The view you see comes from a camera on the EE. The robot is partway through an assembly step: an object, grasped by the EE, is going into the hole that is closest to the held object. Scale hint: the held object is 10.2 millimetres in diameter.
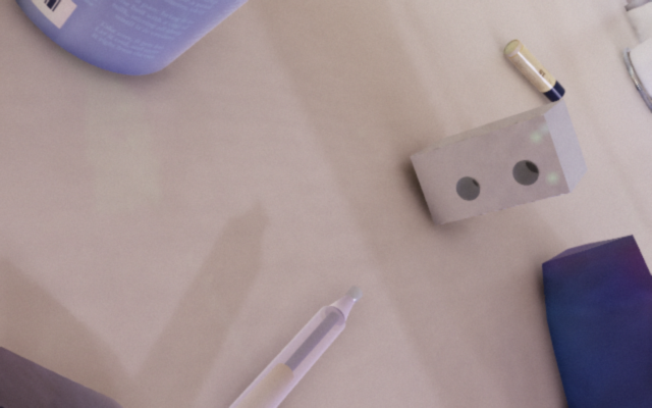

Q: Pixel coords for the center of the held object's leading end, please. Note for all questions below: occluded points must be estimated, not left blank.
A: [356, 291]
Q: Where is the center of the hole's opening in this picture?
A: [467, 188]
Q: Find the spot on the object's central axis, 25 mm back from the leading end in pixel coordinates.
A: [318, 334]
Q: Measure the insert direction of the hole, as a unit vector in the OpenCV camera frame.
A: [0.50, -0.29, 0.82]
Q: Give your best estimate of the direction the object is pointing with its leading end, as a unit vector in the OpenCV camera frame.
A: [0.53, -0.46, 0.71]
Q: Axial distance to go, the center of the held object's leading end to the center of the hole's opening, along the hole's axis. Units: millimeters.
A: 118 mm
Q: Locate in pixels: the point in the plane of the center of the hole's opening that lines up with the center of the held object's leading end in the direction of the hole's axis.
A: [466, 198]
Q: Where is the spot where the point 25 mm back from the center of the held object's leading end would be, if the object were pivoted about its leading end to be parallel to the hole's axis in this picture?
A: [320, 322]
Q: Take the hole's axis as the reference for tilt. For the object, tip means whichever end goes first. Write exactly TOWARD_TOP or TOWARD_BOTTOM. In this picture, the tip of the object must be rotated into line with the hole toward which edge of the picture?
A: TOWARD_BOTTOM
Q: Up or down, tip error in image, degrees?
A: Up 11.5°
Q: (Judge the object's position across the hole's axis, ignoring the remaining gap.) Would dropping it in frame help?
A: No
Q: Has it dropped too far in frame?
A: Yes
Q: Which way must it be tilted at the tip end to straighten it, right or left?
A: left
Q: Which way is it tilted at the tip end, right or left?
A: right
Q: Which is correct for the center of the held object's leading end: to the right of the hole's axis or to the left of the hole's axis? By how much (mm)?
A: 1 mm left
